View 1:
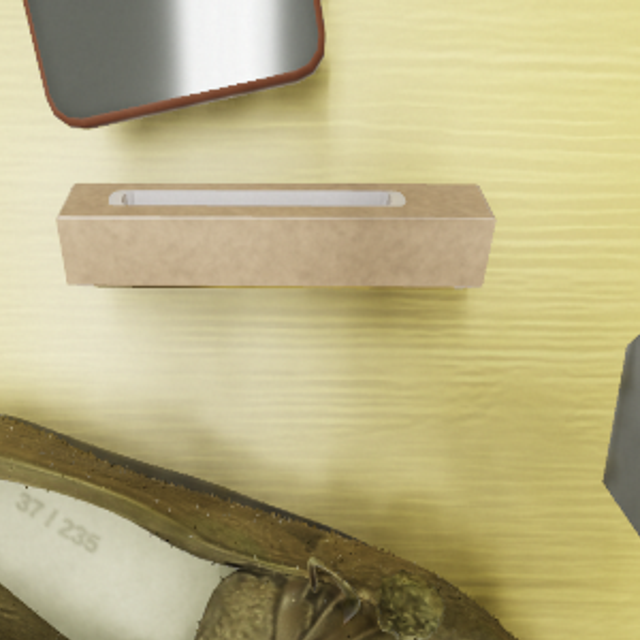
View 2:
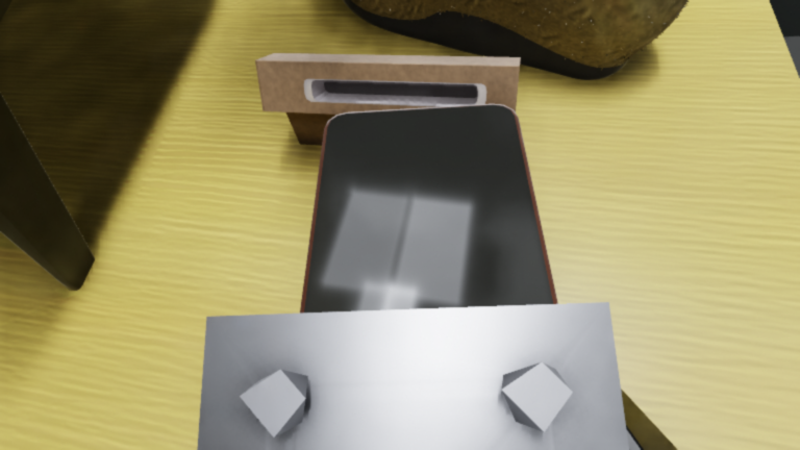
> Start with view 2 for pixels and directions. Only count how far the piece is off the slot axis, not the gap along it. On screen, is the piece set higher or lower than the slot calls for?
lower

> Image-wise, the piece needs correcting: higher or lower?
Higher

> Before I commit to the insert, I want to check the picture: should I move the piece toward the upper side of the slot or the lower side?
Move it toward the upper side in the picture.

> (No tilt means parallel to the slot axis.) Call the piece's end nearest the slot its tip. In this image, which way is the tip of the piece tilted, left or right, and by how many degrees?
Left, 12 degrees

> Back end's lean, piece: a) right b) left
a

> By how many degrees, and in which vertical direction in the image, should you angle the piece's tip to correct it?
25° down

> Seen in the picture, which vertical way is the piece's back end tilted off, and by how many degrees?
Down, 25°

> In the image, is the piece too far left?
No

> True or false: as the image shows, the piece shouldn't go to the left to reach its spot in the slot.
False
